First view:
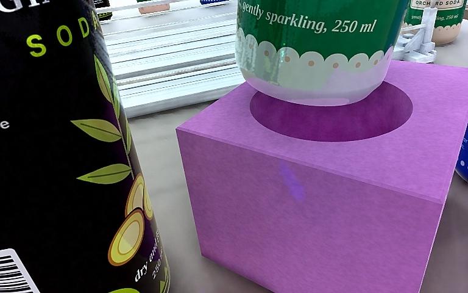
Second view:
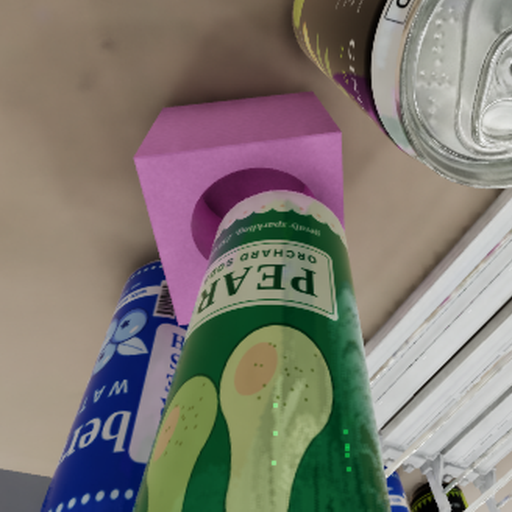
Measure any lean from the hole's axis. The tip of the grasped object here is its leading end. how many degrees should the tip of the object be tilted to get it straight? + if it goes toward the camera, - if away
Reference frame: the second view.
-3°
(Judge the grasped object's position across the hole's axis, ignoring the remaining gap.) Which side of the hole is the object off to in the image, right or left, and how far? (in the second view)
Right, 10 mm
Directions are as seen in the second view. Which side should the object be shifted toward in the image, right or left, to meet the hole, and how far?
Left, 10 mm
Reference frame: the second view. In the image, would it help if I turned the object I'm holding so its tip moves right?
No
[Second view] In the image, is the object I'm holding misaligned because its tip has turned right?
Yes
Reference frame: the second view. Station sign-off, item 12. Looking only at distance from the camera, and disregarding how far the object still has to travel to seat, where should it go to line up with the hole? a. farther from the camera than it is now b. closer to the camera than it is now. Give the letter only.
b
